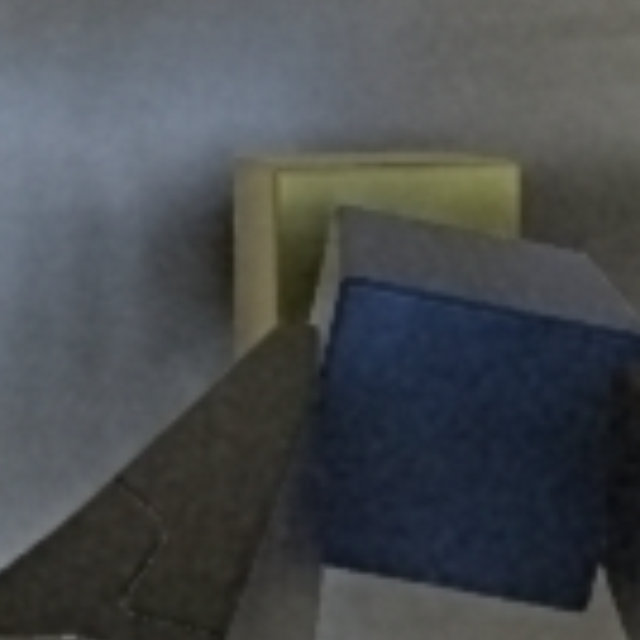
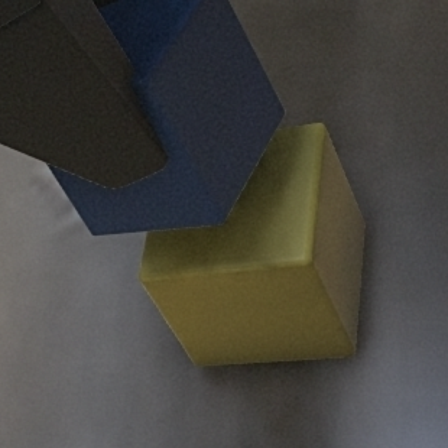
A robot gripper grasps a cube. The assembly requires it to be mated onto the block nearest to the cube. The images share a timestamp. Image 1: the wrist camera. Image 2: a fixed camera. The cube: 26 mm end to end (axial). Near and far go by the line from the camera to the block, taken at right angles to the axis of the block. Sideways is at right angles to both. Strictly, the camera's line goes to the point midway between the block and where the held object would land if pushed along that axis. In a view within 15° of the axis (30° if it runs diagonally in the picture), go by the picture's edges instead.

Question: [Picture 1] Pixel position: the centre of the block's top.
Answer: (403, 292)
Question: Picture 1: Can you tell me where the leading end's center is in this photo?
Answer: (435, 341)
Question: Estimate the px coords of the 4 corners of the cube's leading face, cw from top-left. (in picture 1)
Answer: (335, 200), (588, 252), (531, 476), (286, 429)
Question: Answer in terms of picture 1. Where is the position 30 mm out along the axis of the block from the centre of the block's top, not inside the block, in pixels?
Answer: (512, 347)
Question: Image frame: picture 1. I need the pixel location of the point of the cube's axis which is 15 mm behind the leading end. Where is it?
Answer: (453, 399)
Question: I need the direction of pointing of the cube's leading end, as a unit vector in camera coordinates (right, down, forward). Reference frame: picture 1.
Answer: [-0.02, -0.18, 0.98]
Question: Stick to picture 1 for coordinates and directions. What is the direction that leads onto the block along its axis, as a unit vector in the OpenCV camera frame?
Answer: [-0.24, -0.03, 0.97]
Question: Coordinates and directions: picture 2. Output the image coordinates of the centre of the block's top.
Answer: (229, 199)
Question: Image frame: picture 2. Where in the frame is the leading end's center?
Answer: (188, 176)
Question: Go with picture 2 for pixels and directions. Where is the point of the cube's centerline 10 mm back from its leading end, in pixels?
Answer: (159, 125)
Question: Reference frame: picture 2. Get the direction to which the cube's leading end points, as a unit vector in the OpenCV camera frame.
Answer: [0.52, 0.70, 0.48]
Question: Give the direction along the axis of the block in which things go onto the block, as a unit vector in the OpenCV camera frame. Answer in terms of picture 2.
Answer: [0.47, 0.55, 0.69]
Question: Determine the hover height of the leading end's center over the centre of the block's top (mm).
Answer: 7.7
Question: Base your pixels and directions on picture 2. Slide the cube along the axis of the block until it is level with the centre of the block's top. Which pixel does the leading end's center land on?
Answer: (205, 207)
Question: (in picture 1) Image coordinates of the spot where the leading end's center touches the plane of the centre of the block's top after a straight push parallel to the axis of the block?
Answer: (412, 327)
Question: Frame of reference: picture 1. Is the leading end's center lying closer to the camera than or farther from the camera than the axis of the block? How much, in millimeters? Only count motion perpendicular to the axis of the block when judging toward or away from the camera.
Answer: 2.8 mm farther
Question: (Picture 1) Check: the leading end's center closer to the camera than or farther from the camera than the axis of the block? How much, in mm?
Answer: 2.8 mm farther
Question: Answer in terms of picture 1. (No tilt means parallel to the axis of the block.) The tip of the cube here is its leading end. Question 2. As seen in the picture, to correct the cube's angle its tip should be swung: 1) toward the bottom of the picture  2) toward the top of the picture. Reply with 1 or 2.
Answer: 1
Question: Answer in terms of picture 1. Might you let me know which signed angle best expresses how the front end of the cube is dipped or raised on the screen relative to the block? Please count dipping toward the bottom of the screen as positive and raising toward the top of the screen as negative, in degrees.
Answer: -14°
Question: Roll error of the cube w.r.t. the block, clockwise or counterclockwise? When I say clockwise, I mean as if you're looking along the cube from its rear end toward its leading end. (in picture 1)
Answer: Clockwise
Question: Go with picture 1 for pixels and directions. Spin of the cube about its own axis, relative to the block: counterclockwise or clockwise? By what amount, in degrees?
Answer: 12 degrees clockwise
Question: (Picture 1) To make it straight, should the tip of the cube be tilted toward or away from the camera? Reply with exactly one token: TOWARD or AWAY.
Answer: TOWARD
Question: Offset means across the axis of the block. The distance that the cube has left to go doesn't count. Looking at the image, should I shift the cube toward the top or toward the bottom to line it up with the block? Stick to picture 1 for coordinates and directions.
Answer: Shift it toward the top of the image.
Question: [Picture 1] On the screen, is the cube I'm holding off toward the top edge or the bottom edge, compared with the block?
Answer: bottom
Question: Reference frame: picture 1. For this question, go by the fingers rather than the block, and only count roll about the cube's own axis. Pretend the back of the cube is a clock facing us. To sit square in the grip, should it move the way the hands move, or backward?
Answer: It should move backward, 13°.
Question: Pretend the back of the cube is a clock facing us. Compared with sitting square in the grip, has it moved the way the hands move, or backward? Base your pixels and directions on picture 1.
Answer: It has moved the way the hands move, 13°.
